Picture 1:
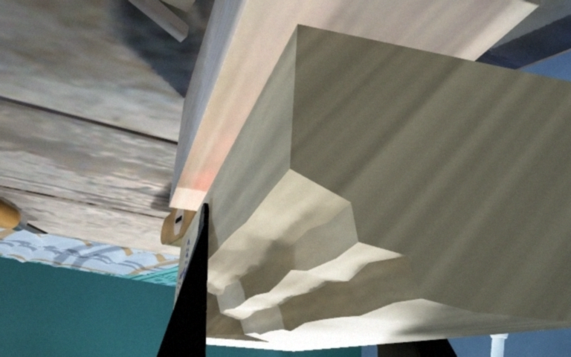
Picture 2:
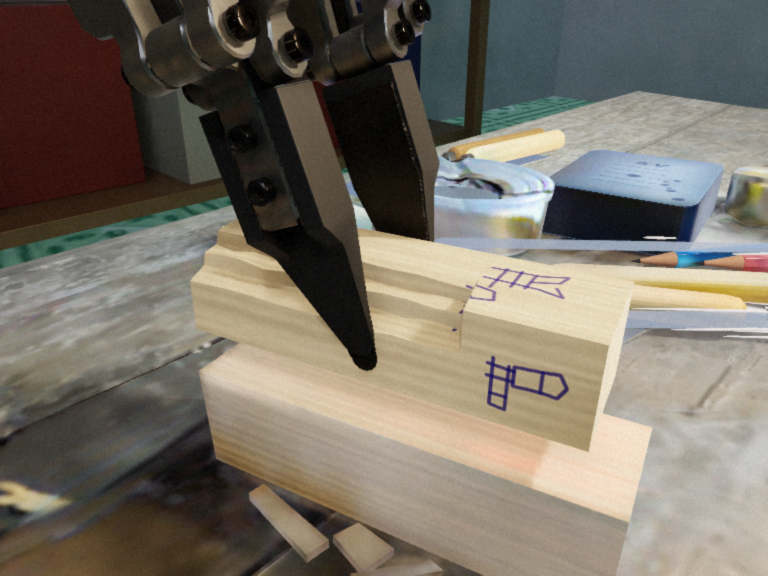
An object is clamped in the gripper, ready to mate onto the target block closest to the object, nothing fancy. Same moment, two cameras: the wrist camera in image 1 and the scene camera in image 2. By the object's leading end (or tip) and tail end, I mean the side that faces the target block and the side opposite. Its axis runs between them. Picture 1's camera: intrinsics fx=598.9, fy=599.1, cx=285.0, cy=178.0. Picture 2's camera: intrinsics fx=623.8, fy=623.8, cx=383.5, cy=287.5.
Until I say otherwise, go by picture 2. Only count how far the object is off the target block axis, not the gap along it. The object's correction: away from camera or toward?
Toward the camera.
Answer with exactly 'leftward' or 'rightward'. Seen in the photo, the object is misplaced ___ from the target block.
leftward
